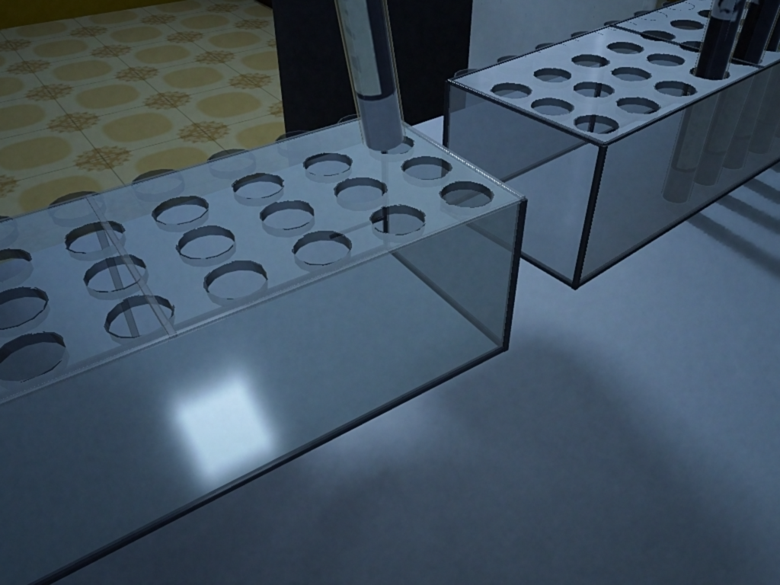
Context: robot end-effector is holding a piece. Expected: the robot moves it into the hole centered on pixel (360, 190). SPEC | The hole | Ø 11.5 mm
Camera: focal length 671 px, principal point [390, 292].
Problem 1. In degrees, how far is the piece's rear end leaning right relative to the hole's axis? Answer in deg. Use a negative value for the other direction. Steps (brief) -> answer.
Bottom at [384, 140]
20 mm back along its center line: [369, 53]
If it were straight, that would be at [384, 46]
The difference has a component of 14.6 px left
At about 5.06 px/mm, that's 14.6 / 5.06 = 2.9 mm
Its rear end leans asin(2.9 / 20) = 8° that way, so its bottom points right
Final answer: -8
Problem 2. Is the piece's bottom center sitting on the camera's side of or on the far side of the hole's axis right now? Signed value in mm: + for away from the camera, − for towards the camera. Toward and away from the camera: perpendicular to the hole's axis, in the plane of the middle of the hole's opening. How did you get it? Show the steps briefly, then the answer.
Bottom at [384, 140], hole at [360, 190]
Gap along the axis ≈ 13.2 mm
Pushed straight in, it lands at [385, 193]
Its miss has a component of 3.9 px towards the camera
Scale that way ≈ 2.15 px/mm
Offset = 3.9 / 2.15 = 1.8 mm
Final answer: -1.8
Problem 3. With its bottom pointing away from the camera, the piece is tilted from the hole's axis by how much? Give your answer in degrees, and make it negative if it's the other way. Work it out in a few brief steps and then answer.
If it were straight, the piece would be seen about 65° from end-on
It's seen about 58° from end-on
Its rear end leans 65 - 58 = 7° towards the camera, so its bottom points away from the camera
Final answer: 7
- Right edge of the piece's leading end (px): [406, 137]
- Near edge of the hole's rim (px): [360, 203]
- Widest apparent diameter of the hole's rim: 50 px
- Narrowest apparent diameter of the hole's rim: 25 px
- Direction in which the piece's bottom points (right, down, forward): [0.14, 0.70, 0.70]
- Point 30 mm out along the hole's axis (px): [356, 60]
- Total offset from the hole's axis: 5.9 mm
